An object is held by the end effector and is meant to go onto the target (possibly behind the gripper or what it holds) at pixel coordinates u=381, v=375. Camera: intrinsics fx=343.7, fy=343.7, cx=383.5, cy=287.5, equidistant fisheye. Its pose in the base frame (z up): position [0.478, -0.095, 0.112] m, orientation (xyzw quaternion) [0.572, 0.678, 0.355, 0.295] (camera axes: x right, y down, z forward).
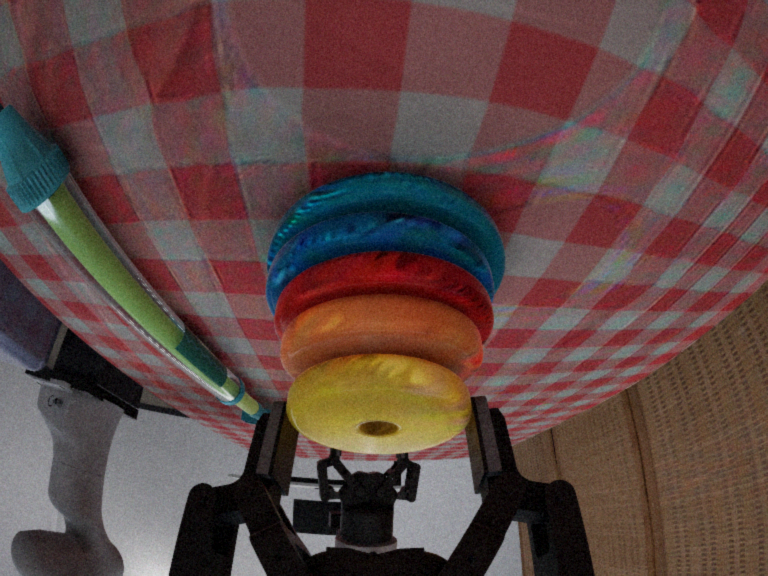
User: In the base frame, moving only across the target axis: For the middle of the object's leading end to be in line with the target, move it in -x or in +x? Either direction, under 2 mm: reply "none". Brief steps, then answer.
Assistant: Move right ≈ 1.2 mm, along [-0.16, 0.99, 0.00]
Move away from the camera ≈ -6.0 mm, along [0.99, 0.16, 0.00]
x: 1.2 × -0.16 + -6.0 × 0.99 = -6.1 mm
=> -x
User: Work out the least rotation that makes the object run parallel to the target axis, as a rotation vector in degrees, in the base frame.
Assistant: [-2, 10, 0]
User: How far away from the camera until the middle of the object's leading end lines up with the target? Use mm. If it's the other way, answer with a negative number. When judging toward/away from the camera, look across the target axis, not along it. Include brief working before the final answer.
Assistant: Leading end at x=379, y=399, target at x=381, y=375
Gap along the axis ≈ 8.8 mm
Pushed straight on, it lands at x=379, y=380
Its miss has a component of 4.6 px away from the camera
Scale that way ≈ 0.77 px/mm
Offset = 4.6 / 0.77 = 6.0 mm
=> -6.0
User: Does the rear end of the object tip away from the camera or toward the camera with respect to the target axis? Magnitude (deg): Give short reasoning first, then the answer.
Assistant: Leading end at x=379, y=399
10 mm back along its center line: x=378, y=420
If it were straight, that would be at x=379, y=421
The difference has a component of 0.9 px toward the camera
At about 0.52 px/mm, that's 0.9 / 0.52 = 1.7 mm
Its rear end leans asin(1.7 / 10) = 10° that way, so its leading end points away from the camera
=> Toward, 10°
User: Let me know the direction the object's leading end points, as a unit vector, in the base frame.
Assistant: [0.17, 0.04, -0.98]
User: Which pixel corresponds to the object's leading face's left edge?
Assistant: x=294, y=396
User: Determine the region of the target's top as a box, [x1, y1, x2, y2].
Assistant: [283, 330, 479, 402]
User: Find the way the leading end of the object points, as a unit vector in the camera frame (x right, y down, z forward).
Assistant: [0.00, -0.70, 0.71]
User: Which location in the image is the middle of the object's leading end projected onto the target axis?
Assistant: x=381, y=395
